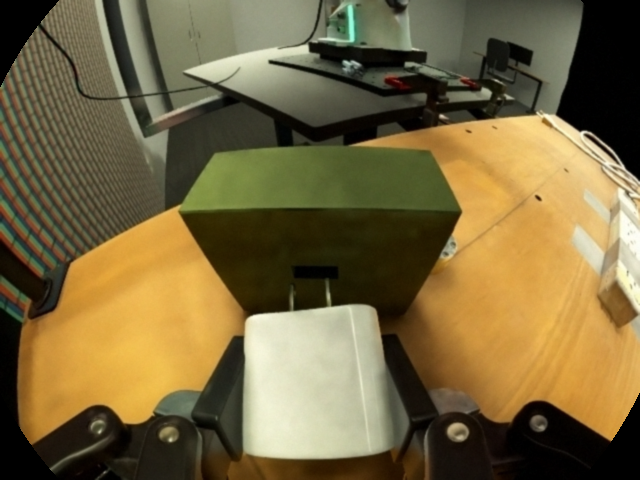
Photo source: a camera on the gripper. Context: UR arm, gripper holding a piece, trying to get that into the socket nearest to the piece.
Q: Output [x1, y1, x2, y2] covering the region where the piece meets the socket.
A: [170, 240, 410, 480]
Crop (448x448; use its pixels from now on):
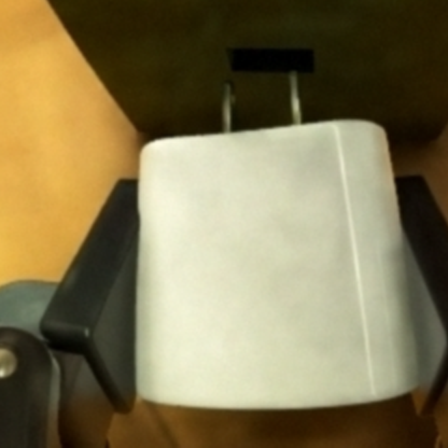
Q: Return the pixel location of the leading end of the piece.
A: (261, 79)
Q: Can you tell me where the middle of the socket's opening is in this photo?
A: (271, 60)
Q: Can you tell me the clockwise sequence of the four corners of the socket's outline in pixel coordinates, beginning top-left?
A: (225, 47), (315, 49), (314, 73), (231, 71)
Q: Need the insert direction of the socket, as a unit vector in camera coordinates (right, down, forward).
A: [0.05, -0.77, 0.64]
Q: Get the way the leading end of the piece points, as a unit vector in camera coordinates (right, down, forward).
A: [-0.06, -0.78, 0.62]
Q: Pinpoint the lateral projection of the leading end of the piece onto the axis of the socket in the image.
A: (270, 68)
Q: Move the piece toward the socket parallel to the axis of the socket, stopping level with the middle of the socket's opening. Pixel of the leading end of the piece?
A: (262, 72)
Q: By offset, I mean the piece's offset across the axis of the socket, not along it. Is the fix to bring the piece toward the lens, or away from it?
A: Toward the lens, 4.6 mm.
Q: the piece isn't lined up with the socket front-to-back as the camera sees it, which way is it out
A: back, away from the camera
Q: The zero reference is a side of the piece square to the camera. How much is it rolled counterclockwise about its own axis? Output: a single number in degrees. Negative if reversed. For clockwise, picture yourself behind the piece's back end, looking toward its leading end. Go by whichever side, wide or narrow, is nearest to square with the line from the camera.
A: 9
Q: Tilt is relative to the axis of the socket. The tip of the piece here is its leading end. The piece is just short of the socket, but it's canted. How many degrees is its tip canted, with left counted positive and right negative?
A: +7°
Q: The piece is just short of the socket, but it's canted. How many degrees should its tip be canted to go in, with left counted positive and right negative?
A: -7°
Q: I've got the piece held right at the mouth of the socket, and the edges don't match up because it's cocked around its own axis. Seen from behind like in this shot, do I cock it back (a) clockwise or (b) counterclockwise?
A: a
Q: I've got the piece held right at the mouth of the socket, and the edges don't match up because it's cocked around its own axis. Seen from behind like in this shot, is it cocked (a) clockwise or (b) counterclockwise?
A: b
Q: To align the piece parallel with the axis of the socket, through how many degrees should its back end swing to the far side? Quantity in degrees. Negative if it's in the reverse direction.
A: -1
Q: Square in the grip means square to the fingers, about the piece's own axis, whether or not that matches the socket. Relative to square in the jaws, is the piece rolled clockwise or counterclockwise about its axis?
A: Counterclockwise
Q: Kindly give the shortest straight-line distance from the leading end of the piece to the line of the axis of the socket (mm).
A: 4.8
